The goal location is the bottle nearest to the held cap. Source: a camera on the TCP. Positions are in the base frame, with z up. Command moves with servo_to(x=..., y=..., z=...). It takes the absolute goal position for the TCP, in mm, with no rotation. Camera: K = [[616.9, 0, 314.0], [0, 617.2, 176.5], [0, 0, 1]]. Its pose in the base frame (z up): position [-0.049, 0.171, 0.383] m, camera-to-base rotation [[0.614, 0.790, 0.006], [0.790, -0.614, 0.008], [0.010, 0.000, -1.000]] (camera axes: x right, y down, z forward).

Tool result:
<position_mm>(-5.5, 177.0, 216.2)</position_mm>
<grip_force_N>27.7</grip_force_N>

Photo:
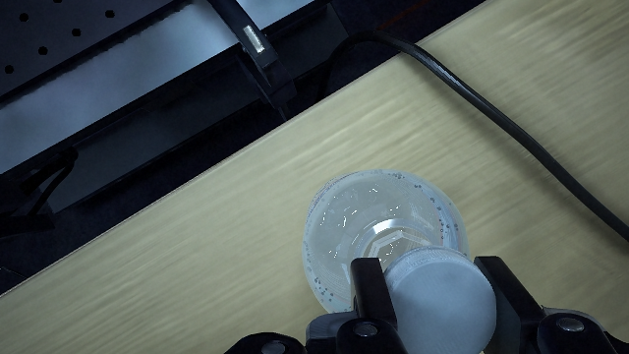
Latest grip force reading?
27.7 N

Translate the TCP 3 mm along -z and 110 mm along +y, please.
servo_to(x=-5.5, y=287.0, z=213.2)
